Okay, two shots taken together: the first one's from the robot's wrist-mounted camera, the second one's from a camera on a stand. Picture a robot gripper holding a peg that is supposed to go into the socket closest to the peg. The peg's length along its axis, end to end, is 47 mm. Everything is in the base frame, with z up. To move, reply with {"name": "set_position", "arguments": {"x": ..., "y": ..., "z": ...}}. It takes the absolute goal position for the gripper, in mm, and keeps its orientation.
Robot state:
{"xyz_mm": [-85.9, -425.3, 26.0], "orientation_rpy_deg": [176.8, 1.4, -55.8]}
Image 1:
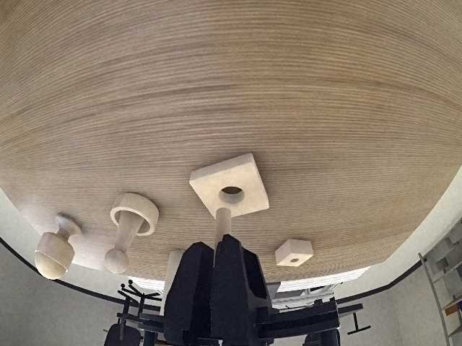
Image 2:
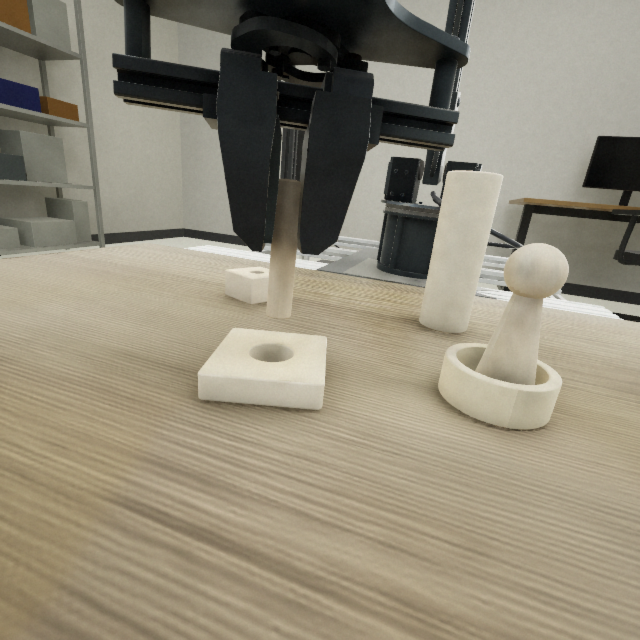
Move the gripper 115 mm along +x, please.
{"name": "set_position", "arguments": {"x": 29.1, "y": -425.3, "z": 26.0}}
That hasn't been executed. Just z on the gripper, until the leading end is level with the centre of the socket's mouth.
{"name": "set_position", "arguments": {"x": -85.9, "y": -425.3, "z": 9.0}}
